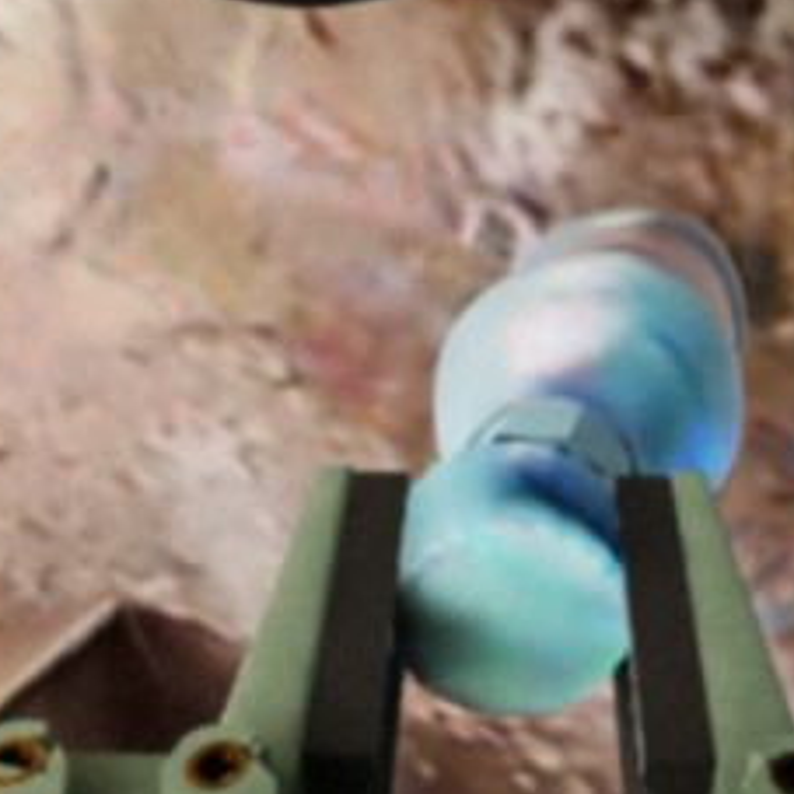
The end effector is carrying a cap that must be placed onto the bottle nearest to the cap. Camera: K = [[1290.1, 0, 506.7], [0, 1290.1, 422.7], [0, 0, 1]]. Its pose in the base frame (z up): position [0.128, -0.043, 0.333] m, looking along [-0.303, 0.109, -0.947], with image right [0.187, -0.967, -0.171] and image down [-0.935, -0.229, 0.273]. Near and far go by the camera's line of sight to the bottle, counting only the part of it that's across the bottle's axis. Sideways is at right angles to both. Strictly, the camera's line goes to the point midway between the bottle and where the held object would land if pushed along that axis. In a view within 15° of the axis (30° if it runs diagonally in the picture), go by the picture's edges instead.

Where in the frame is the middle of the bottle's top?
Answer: (533, 519)

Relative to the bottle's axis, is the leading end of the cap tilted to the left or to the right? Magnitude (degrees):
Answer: 14 degrees left

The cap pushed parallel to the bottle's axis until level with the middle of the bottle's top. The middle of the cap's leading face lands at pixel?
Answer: (520, 518)

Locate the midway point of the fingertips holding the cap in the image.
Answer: (510, 540)

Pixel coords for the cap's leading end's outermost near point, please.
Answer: (558, 445)

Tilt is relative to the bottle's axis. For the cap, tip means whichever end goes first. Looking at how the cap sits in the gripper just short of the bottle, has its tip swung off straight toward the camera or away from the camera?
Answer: Its tip has swung 10° toward the camera.

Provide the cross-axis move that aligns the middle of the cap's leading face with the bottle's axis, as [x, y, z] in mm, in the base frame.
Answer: [0.2, -1.9, 0.0]

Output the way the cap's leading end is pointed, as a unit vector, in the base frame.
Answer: [0.21, 0.20, -0.96]

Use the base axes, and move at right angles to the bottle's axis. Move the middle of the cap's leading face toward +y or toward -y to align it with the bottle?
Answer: -y

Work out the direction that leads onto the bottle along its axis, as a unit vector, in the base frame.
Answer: [0.00, 0.00, -1.00]

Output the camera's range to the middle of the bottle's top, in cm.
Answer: 18.4 cm

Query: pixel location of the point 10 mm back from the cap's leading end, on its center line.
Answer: (511, 582)

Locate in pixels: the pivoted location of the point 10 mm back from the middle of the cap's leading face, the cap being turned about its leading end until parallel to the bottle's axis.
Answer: (498, 564)

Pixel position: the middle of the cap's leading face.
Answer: (511, 537)

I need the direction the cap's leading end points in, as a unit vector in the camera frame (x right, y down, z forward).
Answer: [0.01, -0.51, 0.86]
